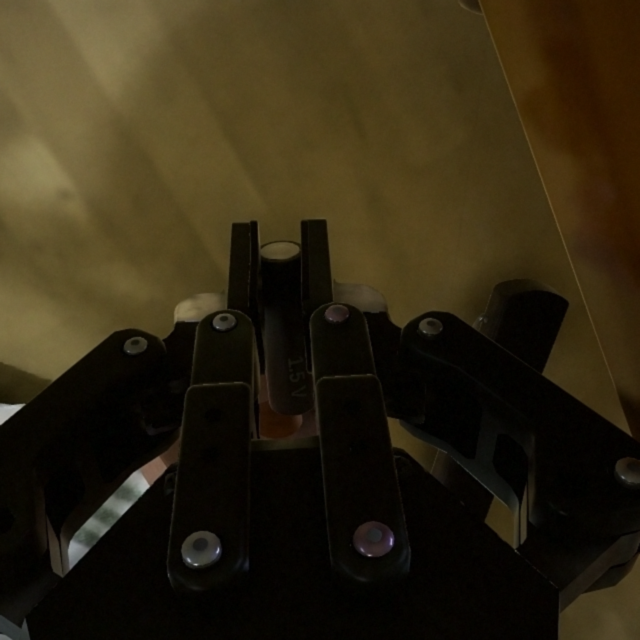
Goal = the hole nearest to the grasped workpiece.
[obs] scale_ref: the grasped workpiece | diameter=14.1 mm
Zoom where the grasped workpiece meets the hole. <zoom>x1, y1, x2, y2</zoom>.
<zoom>150, 270, 370, 490</zoom>
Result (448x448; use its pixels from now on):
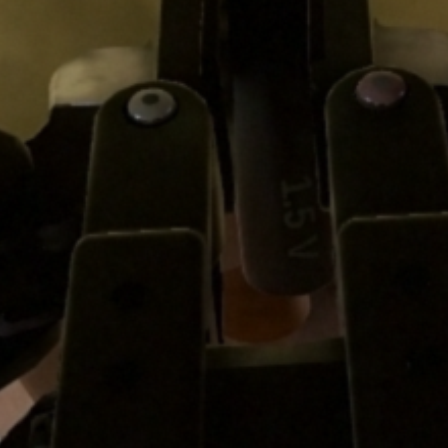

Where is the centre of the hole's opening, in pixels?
(256,302)

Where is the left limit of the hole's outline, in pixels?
(202,301)

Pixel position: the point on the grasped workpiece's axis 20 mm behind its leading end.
(282,159)

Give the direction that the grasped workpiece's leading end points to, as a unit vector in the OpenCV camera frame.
[0.05, 0.86, 0.51]

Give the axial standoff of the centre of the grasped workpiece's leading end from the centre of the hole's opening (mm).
1 mm

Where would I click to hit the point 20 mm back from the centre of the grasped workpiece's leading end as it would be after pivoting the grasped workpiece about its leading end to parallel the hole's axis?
(297,173)

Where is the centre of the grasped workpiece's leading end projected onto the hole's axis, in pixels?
(256,298)

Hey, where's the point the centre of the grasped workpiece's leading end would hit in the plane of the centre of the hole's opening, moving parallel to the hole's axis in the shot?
(292,279)

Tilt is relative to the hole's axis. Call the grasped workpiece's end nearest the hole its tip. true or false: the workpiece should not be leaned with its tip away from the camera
false

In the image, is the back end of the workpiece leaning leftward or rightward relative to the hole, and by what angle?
Leftward, 5.9°

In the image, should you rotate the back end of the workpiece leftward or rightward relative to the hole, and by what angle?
Rightward, 5.9°

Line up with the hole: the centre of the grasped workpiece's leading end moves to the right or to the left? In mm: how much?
left, 5 mm

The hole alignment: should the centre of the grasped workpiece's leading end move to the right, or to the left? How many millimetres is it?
left, 5 mm

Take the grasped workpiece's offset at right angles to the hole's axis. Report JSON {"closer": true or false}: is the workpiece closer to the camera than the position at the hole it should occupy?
{"closer": false}
